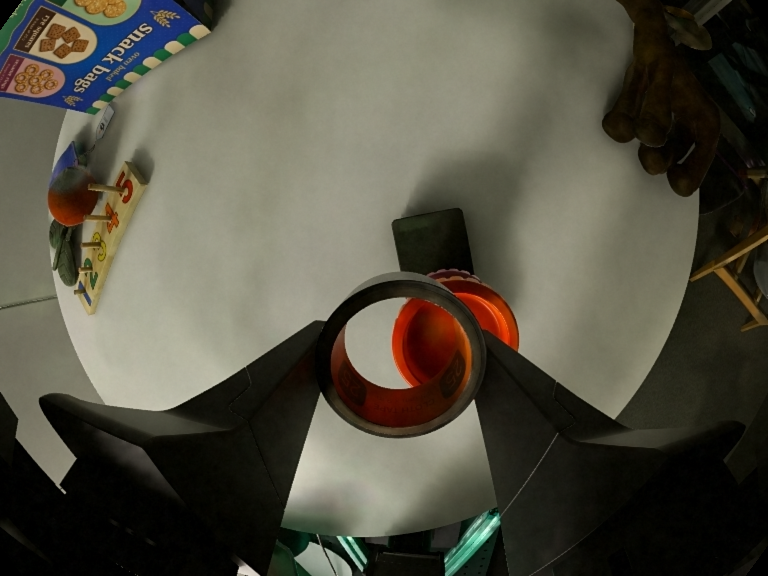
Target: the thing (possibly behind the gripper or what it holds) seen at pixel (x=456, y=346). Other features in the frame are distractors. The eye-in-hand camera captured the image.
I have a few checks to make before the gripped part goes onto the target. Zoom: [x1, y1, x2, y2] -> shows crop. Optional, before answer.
[200, 50, 590, 440]
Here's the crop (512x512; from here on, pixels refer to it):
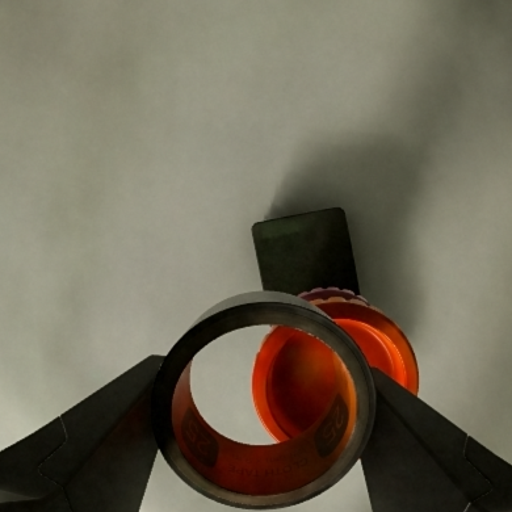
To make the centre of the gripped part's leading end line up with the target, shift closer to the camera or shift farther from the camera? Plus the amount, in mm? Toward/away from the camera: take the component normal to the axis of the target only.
6.0 mm farther
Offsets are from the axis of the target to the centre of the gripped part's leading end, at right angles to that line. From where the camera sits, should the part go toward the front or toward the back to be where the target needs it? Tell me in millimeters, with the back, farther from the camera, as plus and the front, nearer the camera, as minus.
+6.0 mm
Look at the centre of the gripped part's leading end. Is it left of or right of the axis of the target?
left
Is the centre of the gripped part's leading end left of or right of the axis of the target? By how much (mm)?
20.2 mm left
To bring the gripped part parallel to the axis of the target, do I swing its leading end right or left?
right
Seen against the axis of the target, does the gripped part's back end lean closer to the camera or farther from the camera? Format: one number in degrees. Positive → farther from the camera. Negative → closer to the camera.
0.4
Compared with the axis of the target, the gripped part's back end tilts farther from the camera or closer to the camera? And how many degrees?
0.4° farther
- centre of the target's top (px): (336, 388)
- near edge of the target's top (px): (339, 302)
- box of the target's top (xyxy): [251, 302, 418, 464]
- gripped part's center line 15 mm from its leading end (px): (264, 399)
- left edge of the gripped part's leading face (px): (172, 379)
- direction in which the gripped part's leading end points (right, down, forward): [0.02, -0.14, 0.99]
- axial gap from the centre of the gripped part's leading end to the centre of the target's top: 12.6 mm
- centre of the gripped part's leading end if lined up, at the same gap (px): (340, 403)
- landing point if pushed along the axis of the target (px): (267, 367)
